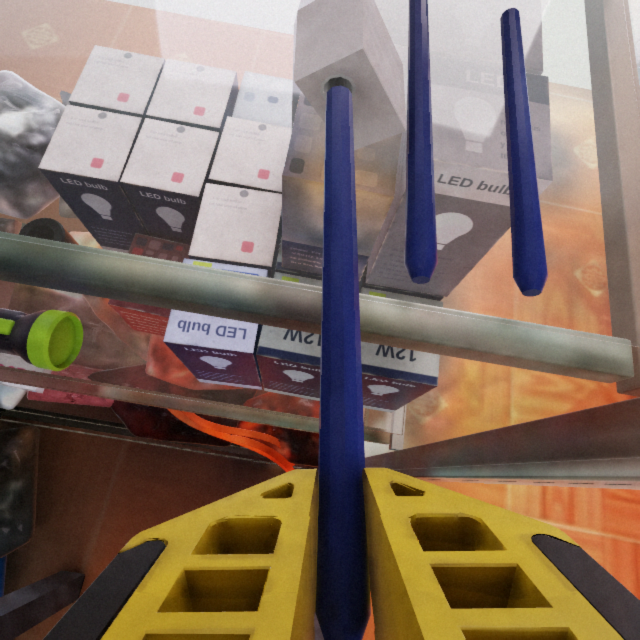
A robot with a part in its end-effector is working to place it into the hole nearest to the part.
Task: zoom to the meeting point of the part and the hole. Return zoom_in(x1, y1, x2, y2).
zoom_in(260, 10, 430, 180)
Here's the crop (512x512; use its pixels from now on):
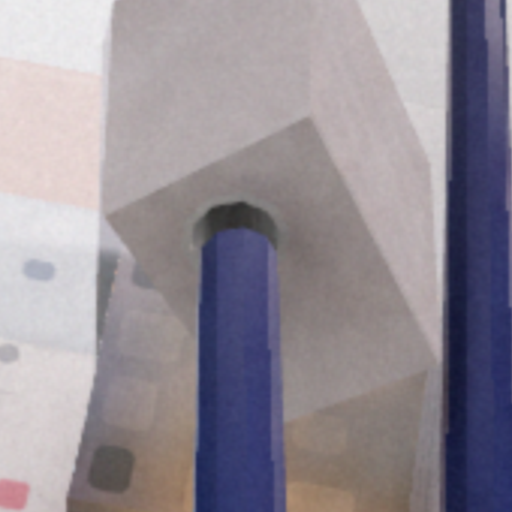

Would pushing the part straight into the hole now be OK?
No. Move the part 6.2 mm to the far side. Then push it straight in.
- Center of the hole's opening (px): (235, 240)
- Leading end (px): (237, 261)
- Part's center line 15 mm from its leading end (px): (238, 380)
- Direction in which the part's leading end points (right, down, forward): [0.01, -0.94, 0.35]
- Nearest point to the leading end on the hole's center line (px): (234, 310)
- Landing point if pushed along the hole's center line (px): (238, 189)
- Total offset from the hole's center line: 6.2 mm
